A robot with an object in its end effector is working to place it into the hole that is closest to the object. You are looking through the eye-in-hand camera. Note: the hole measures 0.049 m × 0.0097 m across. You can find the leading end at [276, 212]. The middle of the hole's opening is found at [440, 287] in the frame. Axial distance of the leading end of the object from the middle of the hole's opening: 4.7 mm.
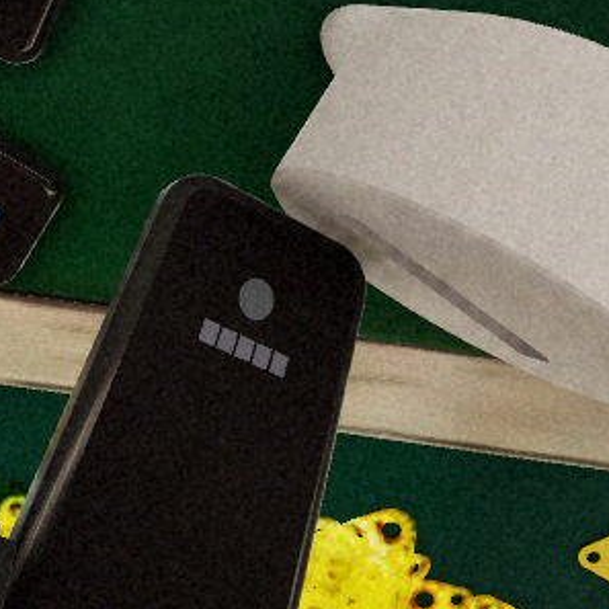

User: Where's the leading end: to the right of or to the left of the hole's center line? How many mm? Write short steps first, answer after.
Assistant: Leading end at [276, 212], hole at [440, 287]
Gap along the axis ≈ 4.7 mm
Pushed straight in, it lands at [288, 193]
Its miss has a component of 178.4 px to the left
Scale that way ≈ 5.28 px/mm
Offset = 178.4 / 5.28 = 33.8 mm
Answer: 33.8 mm left
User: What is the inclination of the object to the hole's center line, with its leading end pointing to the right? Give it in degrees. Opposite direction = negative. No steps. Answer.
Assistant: -14
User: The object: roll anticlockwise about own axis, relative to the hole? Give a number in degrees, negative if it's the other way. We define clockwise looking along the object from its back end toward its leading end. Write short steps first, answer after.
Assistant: Across its leading end, its midline runs from [194, 168] to [353, 253]
Matched to the hole, that would run from [190, 171] to [358, 251]
So it's rolled about 6° clockwise
Answer: -6
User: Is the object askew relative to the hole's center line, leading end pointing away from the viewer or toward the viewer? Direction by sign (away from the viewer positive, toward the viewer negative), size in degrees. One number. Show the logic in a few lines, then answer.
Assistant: If it were straight, the object would be seen about 79° from end-on
It's seen about 71° from end-on
Its back end leans 79 - 71 = 8° toward the viewer, so its leading end points away from the viewer
Answer: 8
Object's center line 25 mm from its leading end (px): [237, 336]
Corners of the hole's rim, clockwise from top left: [328, 214], [350, 213], [558, 366], [521, 354]
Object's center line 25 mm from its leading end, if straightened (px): [208, 322]
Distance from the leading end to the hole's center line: 33.9 mm
